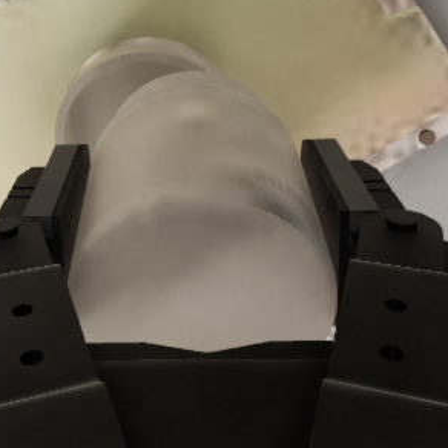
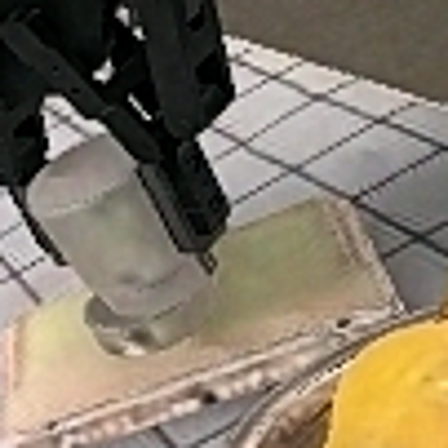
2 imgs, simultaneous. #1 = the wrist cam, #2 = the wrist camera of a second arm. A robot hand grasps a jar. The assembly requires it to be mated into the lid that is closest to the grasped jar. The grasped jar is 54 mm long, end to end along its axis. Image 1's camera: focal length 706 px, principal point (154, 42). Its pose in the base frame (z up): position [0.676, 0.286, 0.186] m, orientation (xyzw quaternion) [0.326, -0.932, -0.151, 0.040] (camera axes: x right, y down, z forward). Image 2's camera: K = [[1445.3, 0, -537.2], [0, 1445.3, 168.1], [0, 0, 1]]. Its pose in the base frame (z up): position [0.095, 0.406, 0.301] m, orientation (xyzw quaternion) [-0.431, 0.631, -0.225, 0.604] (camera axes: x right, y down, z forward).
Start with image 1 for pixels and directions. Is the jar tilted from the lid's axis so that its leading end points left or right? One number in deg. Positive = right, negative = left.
0.0

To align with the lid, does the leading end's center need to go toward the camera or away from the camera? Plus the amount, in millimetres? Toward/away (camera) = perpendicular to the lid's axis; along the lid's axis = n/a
Away, 0.6 mm

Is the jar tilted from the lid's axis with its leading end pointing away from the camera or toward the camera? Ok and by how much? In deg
Toward, 4.6°
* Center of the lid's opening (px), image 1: (147, 140)
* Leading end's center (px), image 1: (193, 149)
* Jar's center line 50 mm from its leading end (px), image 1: (201, 296)
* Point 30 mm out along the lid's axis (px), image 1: (142, 203)
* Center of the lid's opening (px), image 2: (142, 292)
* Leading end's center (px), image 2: (161, 278)
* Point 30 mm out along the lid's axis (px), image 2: (102, 229)
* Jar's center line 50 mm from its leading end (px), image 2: (89, 176)
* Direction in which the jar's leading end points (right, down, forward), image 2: [0.62, 0.76, 0.20]
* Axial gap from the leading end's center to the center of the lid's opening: 5.6 mm
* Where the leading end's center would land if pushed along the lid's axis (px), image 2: (168, 290)
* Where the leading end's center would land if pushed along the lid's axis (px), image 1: (192, 139)
